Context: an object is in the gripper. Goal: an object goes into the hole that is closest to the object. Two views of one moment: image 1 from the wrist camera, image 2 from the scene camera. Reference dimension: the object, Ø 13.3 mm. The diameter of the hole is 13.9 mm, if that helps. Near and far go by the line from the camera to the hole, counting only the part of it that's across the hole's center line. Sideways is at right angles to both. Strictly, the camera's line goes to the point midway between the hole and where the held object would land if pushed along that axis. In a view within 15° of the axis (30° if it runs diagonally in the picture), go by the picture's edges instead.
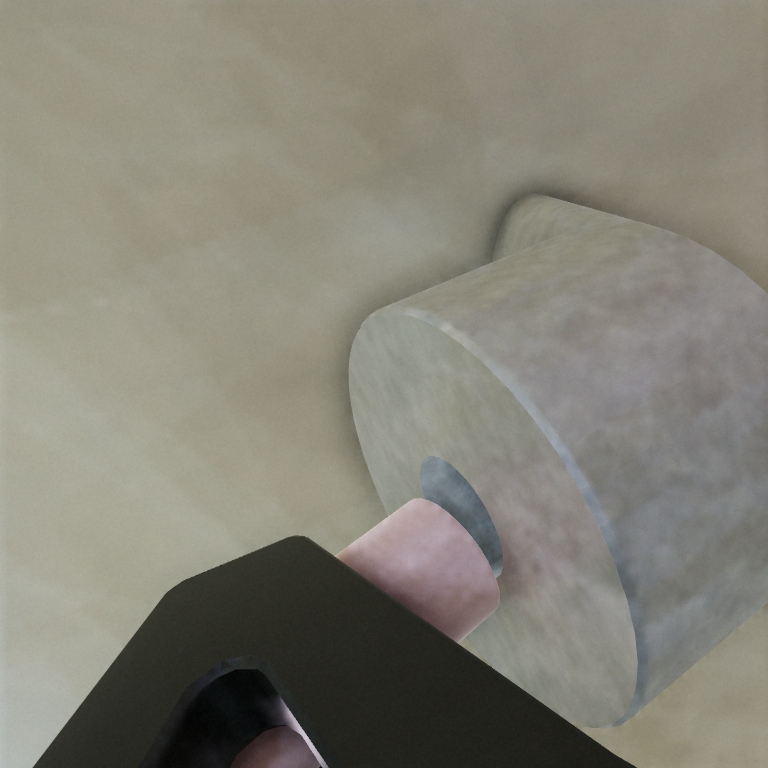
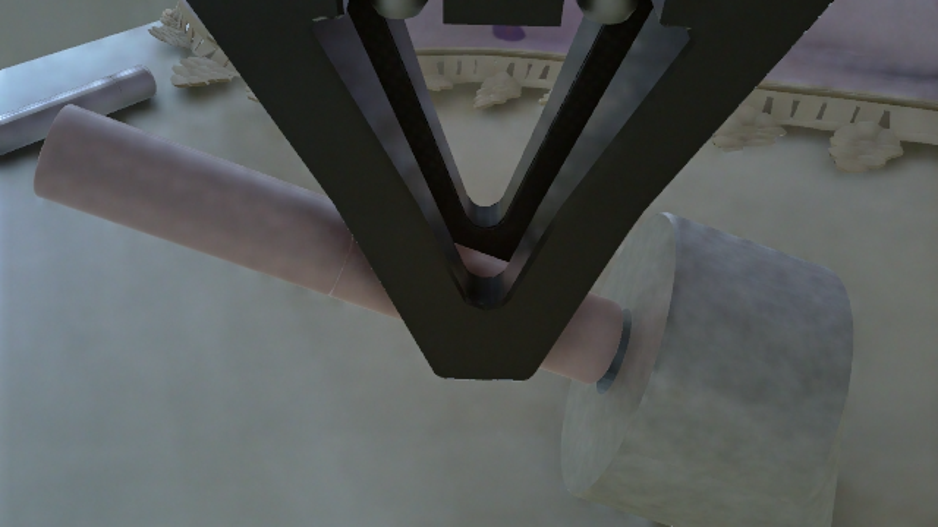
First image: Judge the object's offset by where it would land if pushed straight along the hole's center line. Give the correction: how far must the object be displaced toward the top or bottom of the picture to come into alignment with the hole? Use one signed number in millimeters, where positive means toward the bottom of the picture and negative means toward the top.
-2.7 mm

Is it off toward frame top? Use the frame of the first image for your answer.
No

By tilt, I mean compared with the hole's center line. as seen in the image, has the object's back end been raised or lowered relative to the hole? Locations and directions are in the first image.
it's been lowered.

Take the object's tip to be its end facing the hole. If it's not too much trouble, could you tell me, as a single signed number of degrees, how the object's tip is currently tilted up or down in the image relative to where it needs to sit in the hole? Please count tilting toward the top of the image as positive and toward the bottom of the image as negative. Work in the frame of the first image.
+7°
